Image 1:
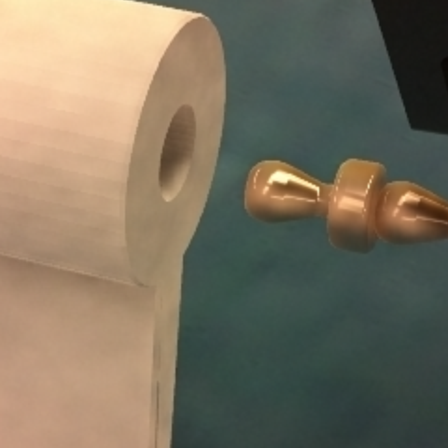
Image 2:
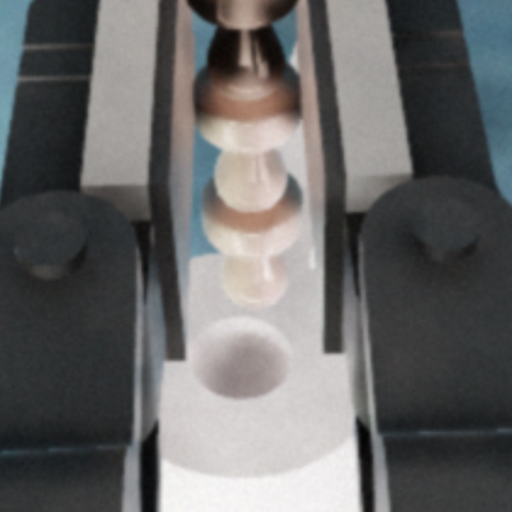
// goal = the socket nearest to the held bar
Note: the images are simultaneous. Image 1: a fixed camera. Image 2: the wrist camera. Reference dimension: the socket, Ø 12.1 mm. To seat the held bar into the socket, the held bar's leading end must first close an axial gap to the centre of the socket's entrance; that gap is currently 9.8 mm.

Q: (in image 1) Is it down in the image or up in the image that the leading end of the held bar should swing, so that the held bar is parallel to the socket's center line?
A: up

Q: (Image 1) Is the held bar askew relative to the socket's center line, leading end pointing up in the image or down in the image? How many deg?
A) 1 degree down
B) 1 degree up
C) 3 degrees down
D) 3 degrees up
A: C

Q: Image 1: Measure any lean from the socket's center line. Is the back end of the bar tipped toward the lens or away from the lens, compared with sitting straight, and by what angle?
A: Away from the lens, 2°

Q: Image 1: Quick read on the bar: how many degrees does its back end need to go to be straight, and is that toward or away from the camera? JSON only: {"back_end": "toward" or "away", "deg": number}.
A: {"back_end": "toward", "deg": 2}
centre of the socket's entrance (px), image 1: [177, 152]
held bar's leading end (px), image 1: [249, 188]
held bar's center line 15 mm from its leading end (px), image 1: [369, 208]
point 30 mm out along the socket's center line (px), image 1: [413, 202]
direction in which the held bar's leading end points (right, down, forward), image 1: [-0.95, -0.17, 0.26]
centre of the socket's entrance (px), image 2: [241, 357]
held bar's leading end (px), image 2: [255, 290]
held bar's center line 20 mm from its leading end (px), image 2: [250, 168]
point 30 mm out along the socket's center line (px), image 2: [247, 178]
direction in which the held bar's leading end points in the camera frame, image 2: [0.00, 0.70, 0.71]
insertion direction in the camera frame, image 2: [-0.05, 0.71, 0.70]
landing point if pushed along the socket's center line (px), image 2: [253, 344]
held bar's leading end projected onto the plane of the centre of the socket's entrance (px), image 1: [173, 172]
